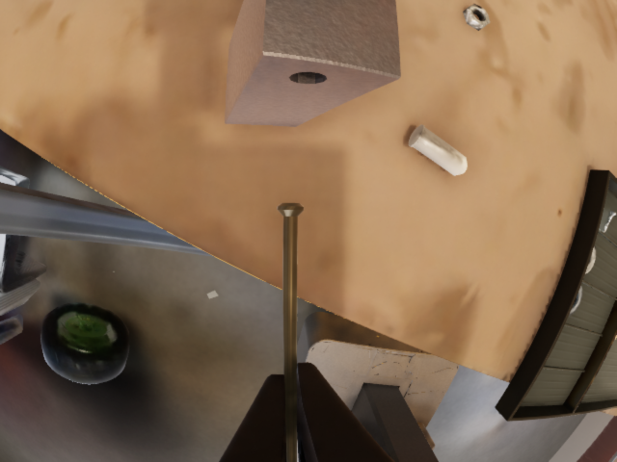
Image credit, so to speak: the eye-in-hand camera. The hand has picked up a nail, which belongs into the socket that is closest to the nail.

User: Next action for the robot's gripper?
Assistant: Swing the nail's back end 6.1 deg further from the camera, pivoting on its leading end. Shift the nail 3 mm to the right and 4 mm further from the camera. Then slide it straight in.
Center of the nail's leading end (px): (290, 203)
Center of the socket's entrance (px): (308, 78)
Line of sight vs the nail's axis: 87.9 deg
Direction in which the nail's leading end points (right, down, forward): [0.01, -1.00, -0.05]
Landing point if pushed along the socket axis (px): (293, 71)
